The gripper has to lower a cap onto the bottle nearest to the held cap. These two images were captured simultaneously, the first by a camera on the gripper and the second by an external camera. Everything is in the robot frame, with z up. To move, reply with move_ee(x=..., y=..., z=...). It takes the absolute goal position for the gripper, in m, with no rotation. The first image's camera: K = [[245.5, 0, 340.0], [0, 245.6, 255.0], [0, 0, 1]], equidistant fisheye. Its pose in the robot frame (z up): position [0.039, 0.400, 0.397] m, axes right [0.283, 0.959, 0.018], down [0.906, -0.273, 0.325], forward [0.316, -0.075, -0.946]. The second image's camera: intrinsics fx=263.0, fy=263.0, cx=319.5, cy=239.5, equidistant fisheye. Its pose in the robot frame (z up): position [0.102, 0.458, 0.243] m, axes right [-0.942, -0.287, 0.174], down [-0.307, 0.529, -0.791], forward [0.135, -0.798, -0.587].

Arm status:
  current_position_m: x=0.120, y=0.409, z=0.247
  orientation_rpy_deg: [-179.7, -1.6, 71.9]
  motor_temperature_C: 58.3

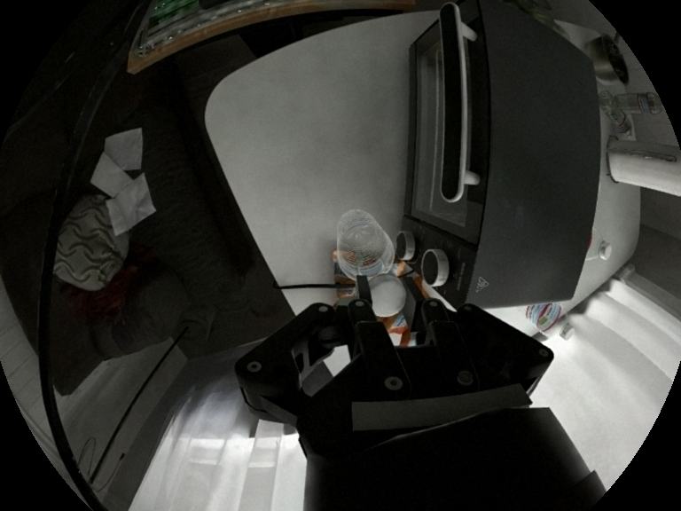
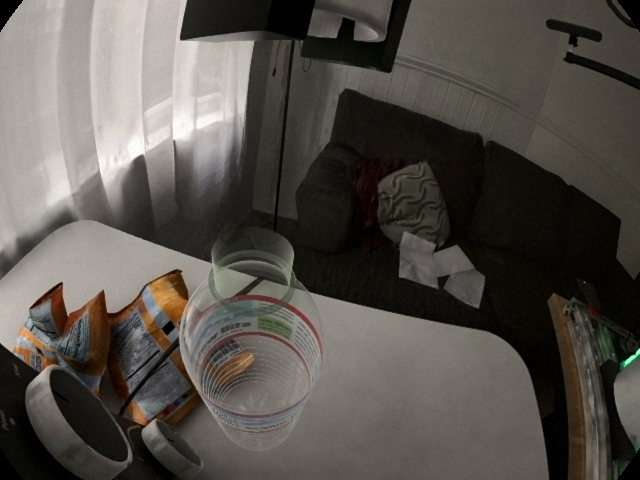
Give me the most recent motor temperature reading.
58.3 C
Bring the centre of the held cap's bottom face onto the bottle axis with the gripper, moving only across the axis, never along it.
move_ee(x=0.129, y=0.407, z=0.247)
